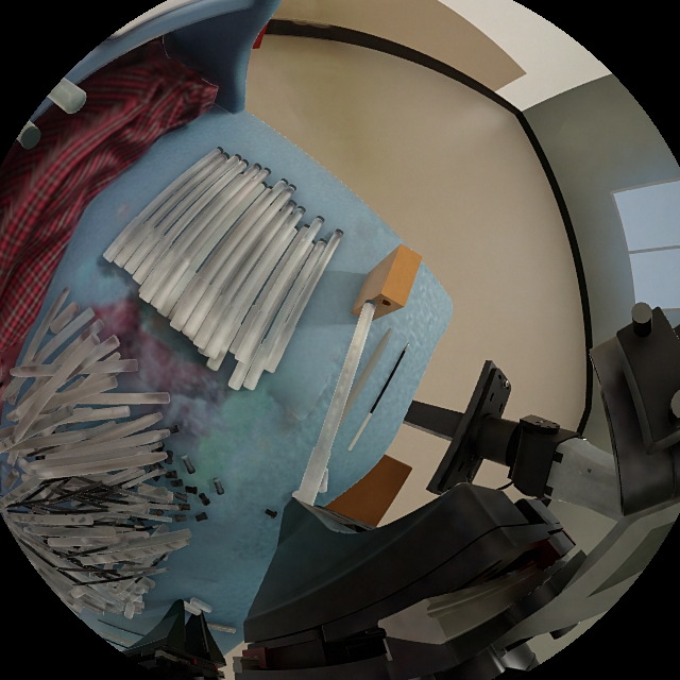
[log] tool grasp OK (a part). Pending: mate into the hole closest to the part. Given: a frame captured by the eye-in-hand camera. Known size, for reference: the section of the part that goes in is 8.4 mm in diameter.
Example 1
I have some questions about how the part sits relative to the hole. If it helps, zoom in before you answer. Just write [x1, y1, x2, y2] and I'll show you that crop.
[320, 240, 430, 350]
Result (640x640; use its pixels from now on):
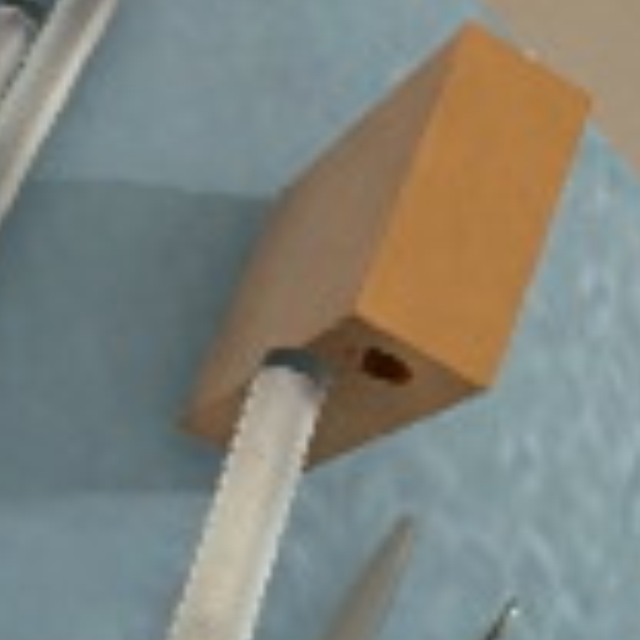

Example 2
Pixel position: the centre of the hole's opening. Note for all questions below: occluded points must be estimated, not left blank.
[379, 364]

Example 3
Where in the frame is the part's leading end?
[295, 363]

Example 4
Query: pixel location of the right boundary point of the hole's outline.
[412, 378]

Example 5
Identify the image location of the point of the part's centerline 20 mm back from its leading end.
[253, 500]

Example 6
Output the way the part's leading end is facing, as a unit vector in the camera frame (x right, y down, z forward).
[0.30, -0.85, 0.42]

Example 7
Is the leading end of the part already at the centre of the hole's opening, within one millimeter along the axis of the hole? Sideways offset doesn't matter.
no

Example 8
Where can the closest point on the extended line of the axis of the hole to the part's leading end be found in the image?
[360, 410]

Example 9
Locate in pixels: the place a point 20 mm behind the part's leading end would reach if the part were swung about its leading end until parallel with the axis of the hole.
[234, 509]

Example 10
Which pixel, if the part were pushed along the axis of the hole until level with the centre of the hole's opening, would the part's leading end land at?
[315, 316]

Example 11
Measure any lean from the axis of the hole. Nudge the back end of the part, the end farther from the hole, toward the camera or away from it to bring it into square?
Away from it

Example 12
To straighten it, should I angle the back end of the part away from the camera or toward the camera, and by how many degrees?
Away from the camera, 13 degrees

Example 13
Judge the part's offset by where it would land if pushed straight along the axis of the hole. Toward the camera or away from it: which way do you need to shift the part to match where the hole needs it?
Away

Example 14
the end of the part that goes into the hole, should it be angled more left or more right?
right

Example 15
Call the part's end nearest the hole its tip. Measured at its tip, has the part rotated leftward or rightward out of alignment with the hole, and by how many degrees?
Leftward, 5°

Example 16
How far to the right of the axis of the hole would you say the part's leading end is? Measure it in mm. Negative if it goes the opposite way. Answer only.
-9.7

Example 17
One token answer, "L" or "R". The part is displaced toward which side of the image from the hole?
L
